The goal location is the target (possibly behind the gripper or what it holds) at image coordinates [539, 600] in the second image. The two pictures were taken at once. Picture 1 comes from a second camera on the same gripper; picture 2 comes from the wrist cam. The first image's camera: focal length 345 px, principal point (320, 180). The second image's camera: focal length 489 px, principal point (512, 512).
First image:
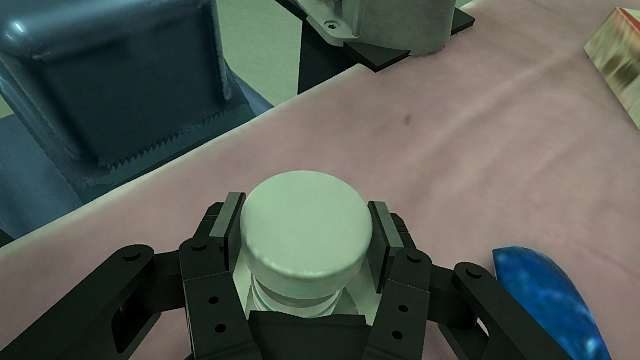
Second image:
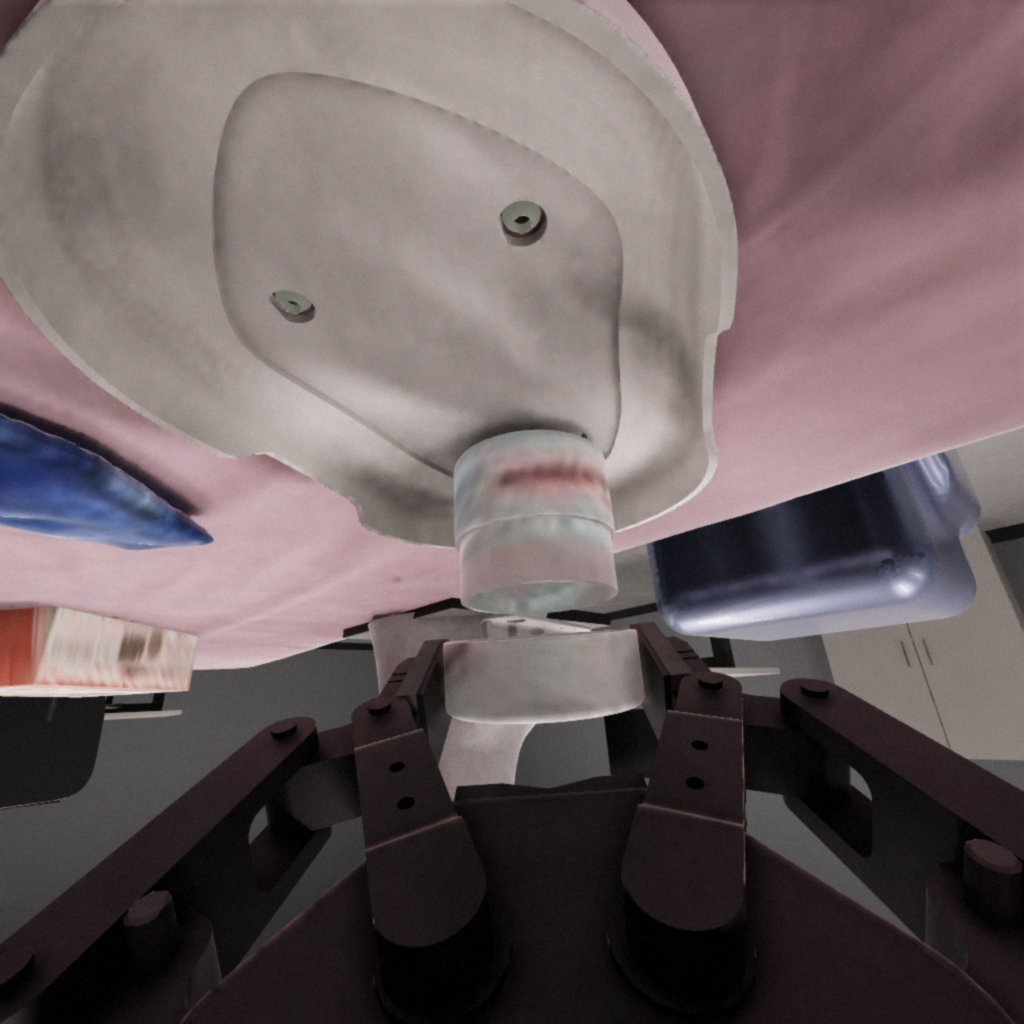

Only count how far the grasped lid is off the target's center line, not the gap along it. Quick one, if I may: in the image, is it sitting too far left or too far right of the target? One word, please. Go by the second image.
left

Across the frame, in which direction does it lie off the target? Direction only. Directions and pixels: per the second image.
left

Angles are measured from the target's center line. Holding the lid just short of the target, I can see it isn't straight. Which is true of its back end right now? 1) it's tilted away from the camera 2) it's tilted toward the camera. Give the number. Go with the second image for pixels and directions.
1

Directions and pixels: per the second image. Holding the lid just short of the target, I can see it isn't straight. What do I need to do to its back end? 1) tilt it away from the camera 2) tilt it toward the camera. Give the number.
2

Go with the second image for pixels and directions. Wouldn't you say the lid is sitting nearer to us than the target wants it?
No

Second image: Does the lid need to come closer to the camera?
Yes.
